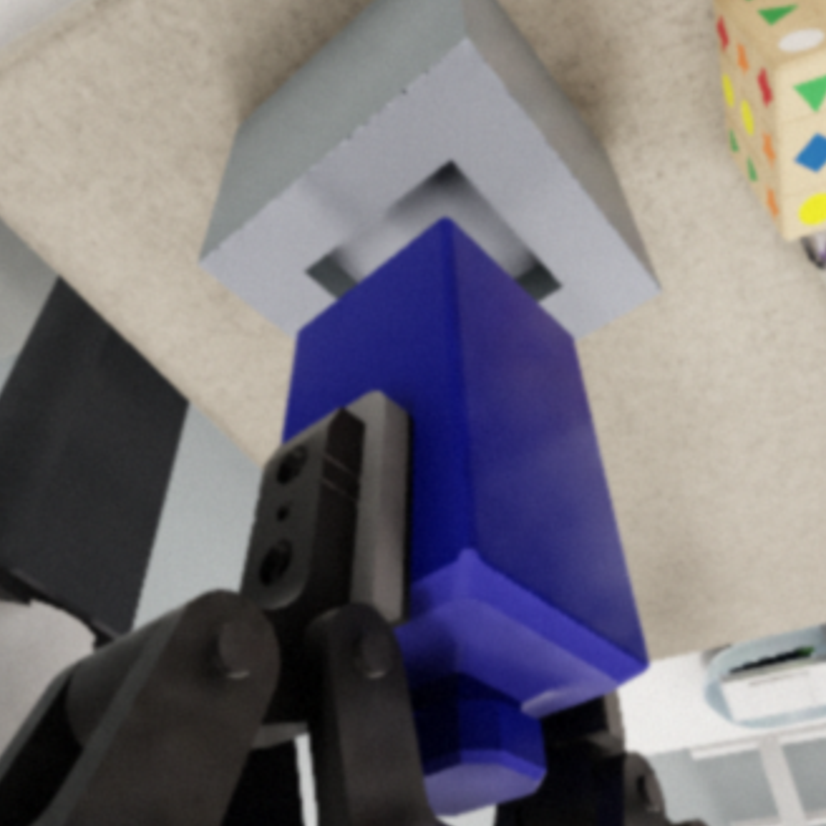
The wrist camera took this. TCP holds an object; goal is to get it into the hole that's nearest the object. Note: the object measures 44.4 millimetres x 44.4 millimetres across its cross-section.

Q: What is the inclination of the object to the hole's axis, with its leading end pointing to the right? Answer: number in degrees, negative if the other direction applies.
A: 1
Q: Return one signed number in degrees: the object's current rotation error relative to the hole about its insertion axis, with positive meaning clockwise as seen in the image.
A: -3
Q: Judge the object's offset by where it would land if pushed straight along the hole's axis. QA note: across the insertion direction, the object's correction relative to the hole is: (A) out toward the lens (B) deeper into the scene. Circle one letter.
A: B
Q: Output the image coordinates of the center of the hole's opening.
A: (435, 278)
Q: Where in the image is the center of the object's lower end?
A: (436, 334)
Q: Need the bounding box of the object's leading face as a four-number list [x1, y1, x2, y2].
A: [294, 211, 576, 430]
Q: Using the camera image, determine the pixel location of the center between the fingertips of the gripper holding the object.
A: (453, 519)
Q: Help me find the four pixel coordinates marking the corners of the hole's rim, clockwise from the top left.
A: (302, 271), (451, 158), (564, 286), (422, 373)
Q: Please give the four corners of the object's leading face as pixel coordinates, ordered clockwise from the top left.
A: (294, 331), (445, 211), (576, 337), (428, 430)
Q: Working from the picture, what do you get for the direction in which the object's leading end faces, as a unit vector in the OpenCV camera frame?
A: [-0.01, -0.71, 0.70]
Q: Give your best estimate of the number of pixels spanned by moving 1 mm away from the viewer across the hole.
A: 3.0
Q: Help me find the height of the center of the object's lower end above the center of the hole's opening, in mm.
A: 36.5 mm
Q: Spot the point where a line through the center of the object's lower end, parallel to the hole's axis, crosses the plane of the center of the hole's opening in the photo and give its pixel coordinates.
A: (430, 240)
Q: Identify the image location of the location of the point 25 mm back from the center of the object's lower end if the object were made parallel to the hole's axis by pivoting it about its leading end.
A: (441, 417)
